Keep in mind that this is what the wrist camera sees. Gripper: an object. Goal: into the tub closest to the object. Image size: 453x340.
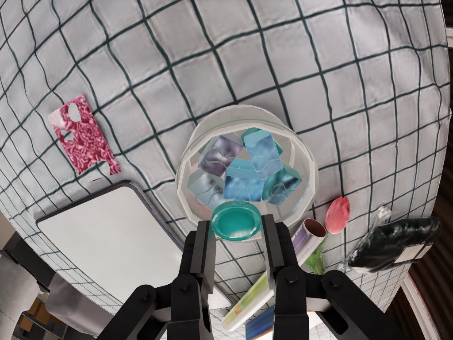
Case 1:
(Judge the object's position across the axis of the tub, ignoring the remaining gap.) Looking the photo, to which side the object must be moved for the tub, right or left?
Right

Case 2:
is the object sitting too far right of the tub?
no

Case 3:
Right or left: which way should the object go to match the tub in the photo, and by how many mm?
Right, 9 mm
